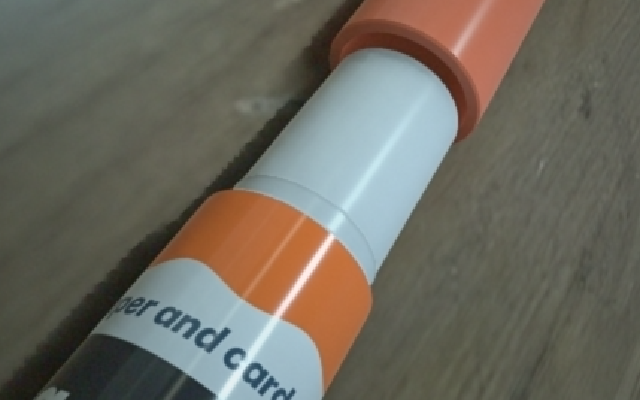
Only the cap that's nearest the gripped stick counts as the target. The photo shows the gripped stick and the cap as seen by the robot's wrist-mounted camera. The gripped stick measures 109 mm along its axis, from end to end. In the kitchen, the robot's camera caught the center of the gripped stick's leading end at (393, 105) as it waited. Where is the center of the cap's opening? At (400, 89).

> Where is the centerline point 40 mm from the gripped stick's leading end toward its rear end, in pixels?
(246, 314)
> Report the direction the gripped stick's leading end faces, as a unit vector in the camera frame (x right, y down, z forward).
[0.46, -0.65, 0.61]
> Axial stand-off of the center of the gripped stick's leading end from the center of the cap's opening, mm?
1.9 mm
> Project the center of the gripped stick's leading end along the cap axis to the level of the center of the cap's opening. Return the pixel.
(399, 97)
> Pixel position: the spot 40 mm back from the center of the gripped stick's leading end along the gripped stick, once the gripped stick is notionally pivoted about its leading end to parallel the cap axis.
(246, 329)
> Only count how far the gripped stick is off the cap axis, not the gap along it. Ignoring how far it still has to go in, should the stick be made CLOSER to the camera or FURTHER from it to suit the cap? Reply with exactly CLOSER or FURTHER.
CLOSER
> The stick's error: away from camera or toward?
Away from the camera.
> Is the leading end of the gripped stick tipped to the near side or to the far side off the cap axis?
Far side
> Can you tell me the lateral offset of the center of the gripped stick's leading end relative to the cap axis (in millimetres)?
1.7 mm
